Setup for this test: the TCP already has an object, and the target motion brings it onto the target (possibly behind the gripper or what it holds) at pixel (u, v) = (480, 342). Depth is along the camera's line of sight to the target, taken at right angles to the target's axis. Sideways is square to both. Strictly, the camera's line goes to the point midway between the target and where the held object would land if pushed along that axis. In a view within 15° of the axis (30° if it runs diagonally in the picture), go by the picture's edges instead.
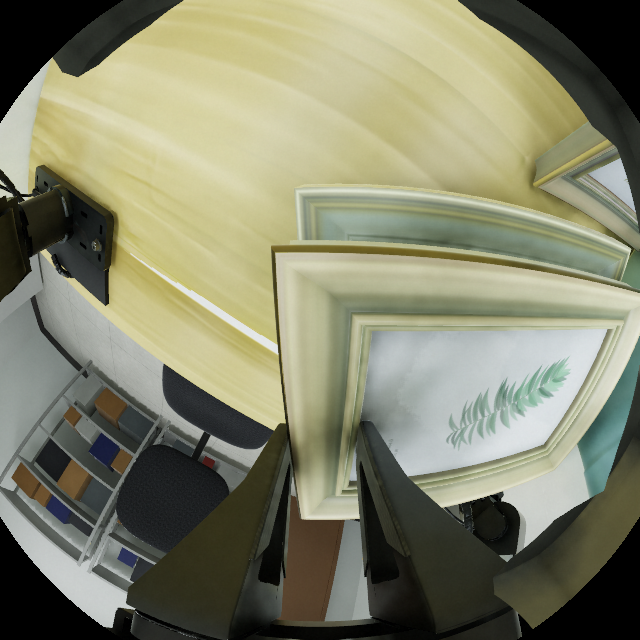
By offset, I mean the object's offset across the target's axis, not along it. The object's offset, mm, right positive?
-6 mm

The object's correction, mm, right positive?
6 mm

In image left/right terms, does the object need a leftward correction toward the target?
No

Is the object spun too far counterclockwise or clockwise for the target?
Clockwise

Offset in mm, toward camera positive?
-13 mm

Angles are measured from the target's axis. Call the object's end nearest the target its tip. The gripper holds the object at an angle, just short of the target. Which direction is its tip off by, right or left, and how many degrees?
Left, 13 degrees

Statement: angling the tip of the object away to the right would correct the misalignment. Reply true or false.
true
